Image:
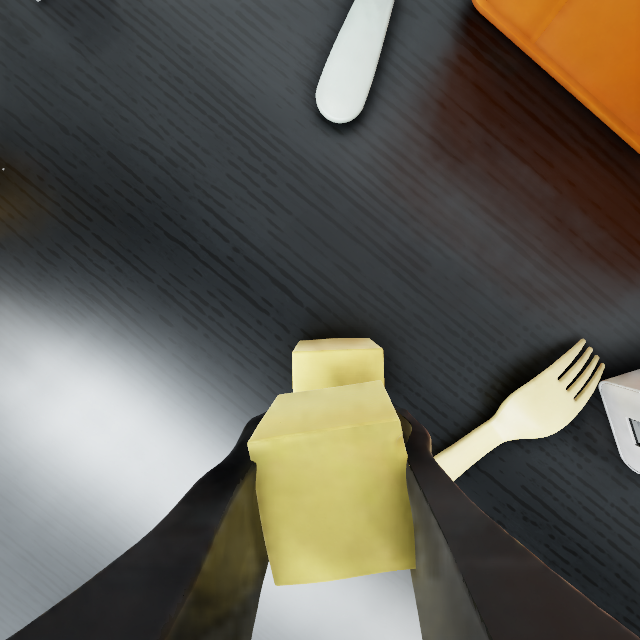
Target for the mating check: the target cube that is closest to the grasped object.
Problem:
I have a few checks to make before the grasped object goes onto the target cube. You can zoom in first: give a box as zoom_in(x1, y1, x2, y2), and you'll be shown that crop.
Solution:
zoom_in(170, 260, 470, 560)
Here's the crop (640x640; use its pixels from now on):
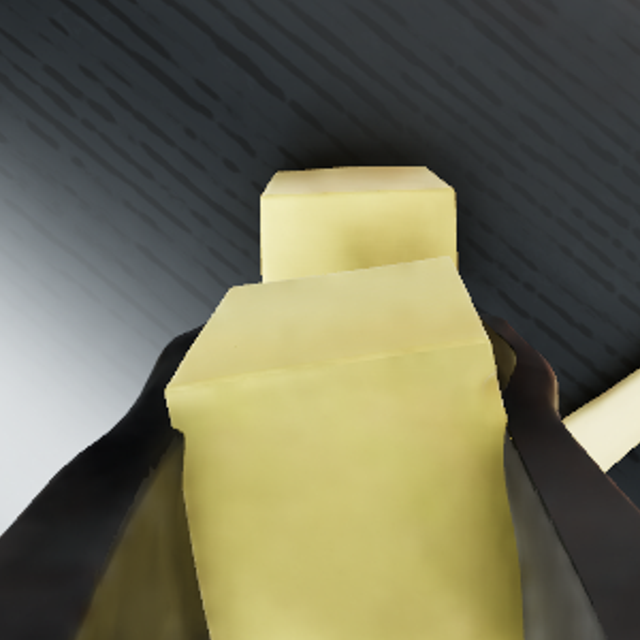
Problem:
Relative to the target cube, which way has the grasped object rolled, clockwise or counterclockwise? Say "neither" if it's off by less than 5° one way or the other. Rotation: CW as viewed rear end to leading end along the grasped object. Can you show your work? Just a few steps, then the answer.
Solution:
Across its leading end, its midline runs from (247, 392) to (472, 362)
Matched to the target cube, that would run from (246, 378) to (474, 377)
So it's rolled about 8° counterclockwise
Answer: Counterclockwise
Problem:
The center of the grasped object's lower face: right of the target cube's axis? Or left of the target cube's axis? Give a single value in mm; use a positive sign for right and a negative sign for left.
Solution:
-0.8
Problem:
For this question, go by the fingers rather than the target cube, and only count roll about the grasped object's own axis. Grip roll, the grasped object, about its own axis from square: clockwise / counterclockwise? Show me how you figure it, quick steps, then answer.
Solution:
Across its leading end, its midline runs from (247, 392) to (472, 362)
Square in the fingers, that would run from (246, 377) to (474, 377)
So it's rolled about 8° counterclockwise
Answer: Counterclockwise
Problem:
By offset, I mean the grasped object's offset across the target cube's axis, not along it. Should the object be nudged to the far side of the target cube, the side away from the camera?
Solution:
No
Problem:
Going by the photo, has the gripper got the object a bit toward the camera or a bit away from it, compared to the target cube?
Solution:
A bit away from the camera, 8.4 mm.
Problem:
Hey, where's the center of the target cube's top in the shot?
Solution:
(359, 288)
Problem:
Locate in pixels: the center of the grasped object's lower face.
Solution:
(359, 377)
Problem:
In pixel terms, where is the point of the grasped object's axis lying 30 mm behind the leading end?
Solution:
(357, 499)
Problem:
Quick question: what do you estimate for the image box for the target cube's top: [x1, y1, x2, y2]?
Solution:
[257, 189, 460, 385]
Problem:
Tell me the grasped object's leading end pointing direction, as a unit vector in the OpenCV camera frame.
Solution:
[0.06, -0.07, 1.00]
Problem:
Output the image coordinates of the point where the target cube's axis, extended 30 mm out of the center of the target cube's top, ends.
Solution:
(363, 358)
